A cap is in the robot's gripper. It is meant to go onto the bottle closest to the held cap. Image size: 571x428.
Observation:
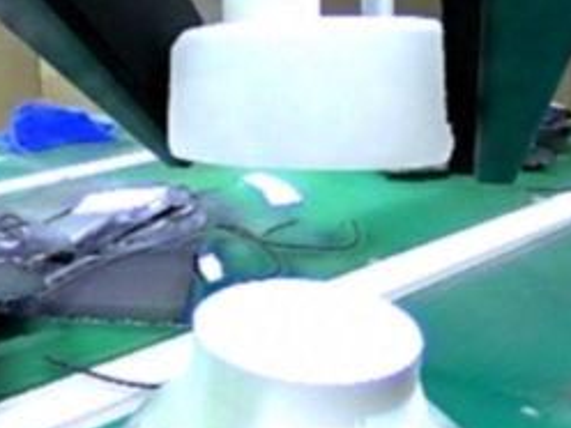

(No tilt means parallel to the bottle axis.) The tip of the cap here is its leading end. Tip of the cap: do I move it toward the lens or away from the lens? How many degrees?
Away from the lens, 8°
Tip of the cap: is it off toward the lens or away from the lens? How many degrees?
Toward the lens, 8°
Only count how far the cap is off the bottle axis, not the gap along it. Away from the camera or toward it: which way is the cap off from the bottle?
away
